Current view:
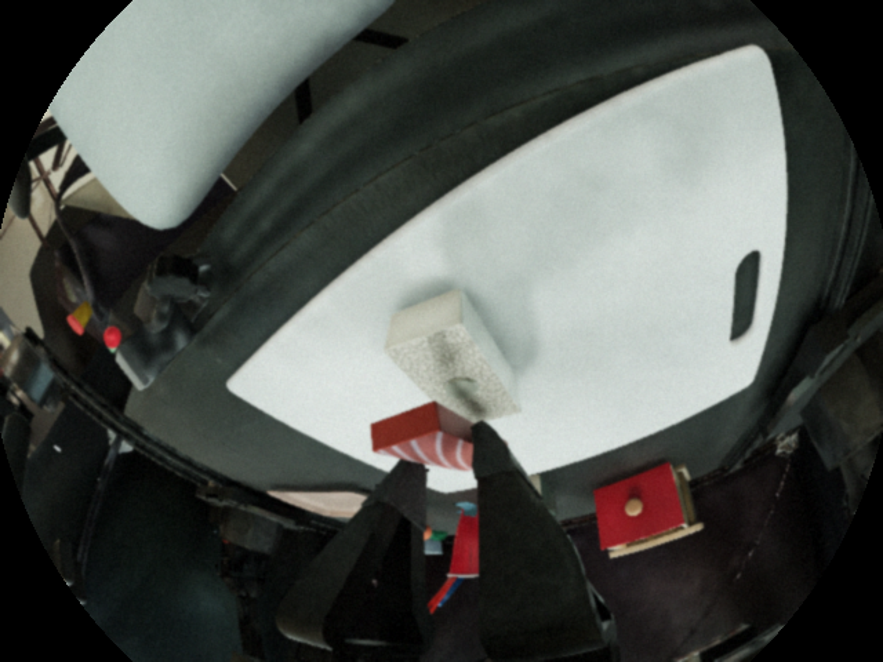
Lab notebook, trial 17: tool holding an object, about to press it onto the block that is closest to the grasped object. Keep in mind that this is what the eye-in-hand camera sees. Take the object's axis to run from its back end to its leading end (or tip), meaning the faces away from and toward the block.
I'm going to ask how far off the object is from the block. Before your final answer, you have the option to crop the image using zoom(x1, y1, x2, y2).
zoom(330, 280, 550, 500)
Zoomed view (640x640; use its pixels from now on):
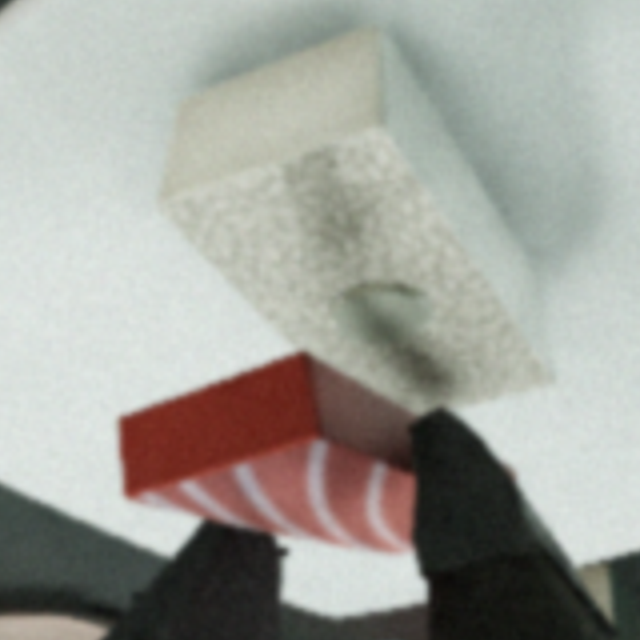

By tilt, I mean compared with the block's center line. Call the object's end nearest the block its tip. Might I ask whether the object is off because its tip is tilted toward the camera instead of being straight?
Yes

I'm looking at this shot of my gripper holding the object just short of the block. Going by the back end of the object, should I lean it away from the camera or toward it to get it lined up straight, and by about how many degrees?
Toward the camera, 9°

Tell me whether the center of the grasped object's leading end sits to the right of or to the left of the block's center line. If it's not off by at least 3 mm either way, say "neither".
left

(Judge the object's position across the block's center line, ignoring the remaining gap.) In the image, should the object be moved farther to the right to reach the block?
Yes

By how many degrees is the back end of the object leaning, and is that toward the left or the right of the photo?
12°, toward the right.

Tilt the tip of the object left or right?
Right

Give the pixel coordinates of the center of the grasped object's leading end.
[356, 451]

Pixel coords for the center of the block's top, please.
[381, 319]

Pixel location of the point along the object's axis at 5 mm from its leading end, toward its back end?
[364, 484]

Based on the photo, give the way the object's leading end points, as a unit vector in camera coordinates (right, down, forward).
[-0.18, -0.79, 0.58]

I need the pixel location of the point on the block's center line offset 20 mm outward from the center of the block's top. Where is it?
[383, 438]

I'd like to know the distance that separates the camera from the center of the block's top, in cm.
13.7 cm

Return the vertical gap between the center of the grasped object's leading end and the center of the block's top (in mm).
21.5

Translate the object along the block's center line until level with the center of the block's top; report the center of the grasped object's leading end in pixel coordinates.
[357, 323]

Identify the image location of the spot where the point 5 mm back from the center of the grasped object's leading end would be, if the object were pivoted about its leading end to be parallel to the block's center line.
[356, 483]

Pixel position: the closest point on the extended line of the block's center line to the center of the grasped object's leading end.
[383, 448]
